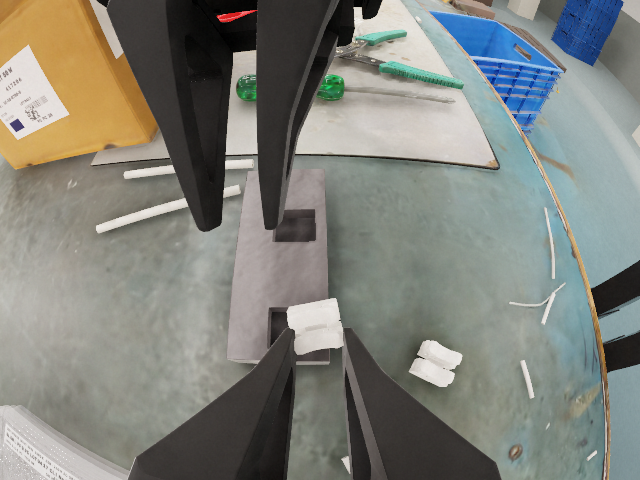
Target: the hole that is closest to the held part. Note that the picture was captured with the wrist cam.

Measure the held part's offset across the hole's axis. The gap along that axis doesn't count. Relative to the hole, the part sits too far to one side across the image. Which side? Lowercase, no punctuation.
right
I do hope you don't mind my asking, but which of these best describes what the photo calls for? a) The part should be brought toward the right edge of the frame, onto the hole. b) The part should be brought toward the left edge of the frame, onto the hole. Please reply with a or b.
b
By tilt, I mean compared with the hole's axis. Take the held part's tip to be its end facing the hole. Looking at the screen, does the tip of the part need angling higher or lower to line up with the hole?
Lower
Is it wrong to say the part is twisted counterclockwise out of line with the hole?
No
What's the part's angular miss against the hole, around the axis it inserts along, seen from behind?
11 degrees counterclockwise
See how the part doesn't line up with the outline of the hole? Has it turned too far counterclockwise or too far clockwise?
counterclockwise
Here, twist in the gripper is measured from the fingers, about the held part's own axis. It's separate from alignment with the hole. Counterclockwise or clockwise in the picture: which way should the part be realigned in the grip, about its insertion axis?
clockwise
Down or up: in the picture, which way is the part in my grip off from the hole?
up
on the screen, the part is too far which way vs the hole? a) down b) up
b
